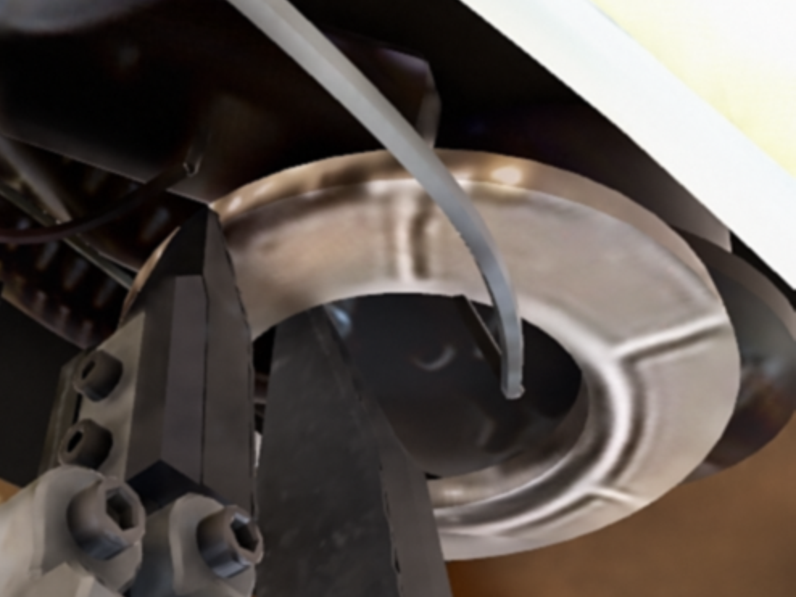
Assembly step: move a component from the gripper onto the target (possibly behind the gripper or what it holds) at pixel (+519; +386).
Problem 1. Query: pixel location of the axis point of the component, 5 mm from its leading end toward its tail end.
[396, 408]
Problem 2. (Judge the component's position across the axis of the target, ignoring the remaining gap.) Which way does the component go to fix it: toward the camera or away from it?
Away from the camera, 12.9 mm.
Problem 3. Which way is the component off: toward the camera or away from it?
Toward the camera, 12.9 mm.
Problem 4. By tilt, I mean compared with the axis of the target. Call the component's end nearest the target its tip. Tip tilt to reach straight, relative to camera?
6° toward the camera.
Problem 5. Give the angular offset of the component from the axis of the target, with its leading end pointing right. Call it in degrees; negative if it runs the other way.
-9
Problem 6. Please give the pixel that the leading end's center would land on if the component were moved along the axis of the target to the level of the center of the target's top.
[405, 332]
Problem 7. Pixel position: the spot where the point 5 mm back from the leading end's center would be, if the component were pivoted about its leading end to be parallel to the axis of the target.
[392, 410]
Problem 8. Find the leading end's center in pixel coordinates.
[396, 387]
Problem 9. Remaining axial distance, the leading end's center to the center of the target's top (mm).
12.7 mm
